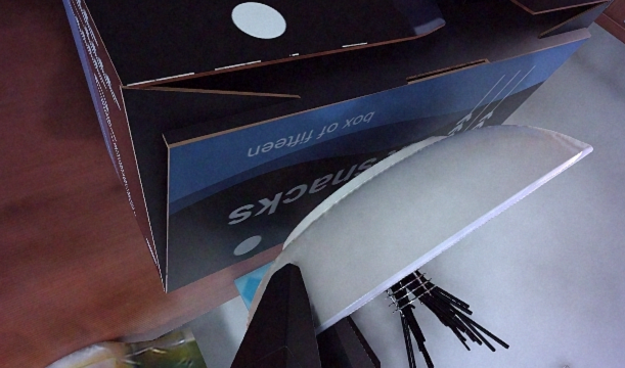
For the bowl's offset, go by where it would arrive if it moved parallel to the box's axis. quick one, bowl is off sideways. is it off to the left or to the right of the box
to the left
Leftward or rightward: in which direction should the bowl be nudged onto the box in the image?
Rightward
